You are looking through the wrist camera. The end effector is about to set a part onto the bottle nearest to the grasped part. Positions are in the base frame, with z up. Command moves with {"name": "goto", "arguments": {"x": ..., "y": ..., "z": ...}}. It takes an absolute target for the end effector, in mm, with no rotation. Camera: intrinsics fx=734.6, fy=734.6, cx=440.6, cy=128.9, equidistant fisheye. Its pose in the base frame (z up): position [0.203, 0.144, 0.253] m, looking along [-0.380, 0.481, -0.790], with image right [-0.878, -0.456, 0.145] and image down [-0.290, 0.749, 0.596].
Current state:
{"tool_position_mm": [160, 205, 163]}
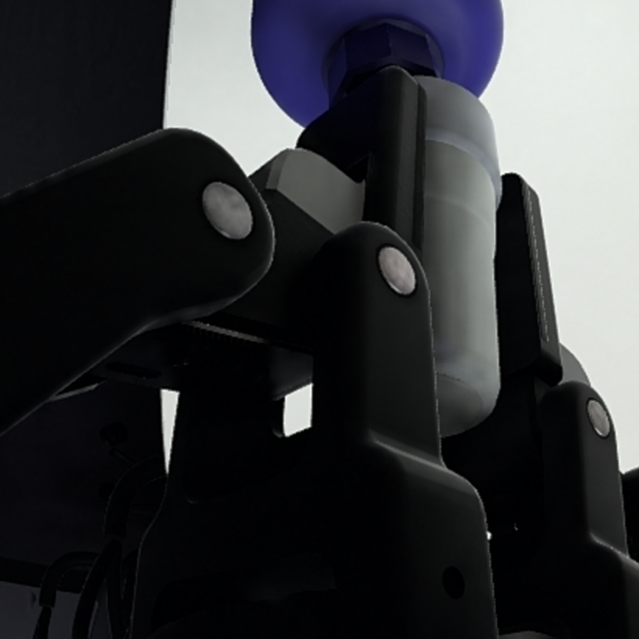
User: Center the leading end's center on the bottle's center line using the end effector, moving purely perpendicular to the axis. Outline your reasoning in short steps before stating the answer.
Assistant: Now at [160, 205, 163]
Move by [6, -2, 0]
x: 160 + 6 = 166
y: 205 - 2 = 203
z: 163 + 0 = 163
=> {"name": "goto", "arguments": {"x": 166, "y": 203, "z": 163}}
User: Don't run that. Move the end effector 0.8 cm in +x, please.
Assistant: {"name": "goto", "arguments": {"x": 168, "y": 205, "z": 163}}
